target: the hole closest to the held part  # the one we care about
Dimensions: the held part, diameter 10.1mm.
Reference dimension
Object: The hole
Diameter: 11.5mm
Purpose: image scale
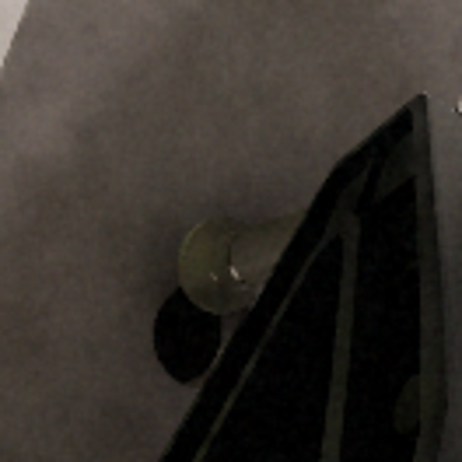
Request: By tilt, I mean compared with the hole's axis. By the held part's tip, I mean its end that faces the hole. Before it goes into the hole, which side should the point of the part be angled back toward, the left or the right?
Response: It should be angled back toward the right.

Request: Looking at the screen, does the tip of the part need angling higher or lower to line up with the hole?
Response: Higher

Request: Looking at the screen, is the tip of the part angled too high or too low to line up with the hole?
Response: Too low

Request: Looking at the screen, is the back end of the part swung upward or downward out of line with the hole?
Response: upward

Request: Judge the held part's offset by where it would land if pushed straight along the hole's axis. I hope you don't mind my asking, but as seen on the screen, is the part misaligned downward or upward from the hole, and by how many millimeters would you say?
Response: Upward, 7.1 mm
